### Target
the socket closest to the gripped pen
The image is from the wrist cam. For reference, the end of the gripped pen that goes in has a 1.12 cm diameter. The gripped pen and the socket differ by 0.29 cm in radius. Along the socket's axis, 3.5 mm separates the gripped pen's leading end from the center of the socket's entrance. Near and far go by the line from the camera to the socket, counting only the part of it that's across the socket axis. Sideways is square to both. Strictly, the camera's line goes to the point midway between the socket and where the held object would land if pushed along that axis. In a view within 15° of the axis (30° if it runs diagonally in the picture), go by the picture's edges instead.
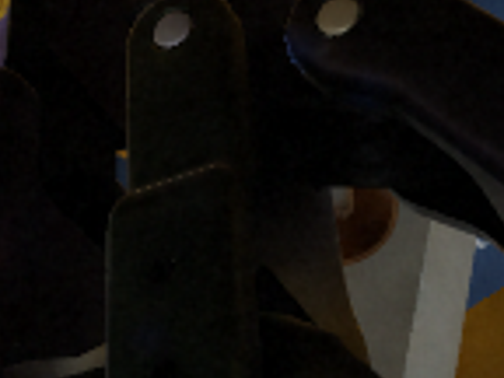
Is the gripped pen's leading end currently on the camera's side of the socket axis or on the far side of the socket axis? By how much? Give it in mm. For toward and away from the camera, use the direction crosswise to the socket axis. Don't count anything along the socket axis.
Camera's side, 1.8 mm
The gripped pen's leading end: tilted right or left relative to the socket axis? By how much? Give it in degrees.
Right, 0.6 degrees
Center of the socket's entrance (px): (343, 212)
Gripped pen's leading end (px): (343, 209)
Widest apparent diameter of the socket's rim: 101 px
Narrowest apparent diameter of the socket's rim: 89 px
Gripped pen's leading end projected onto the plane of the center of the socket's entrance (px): (350, 219)
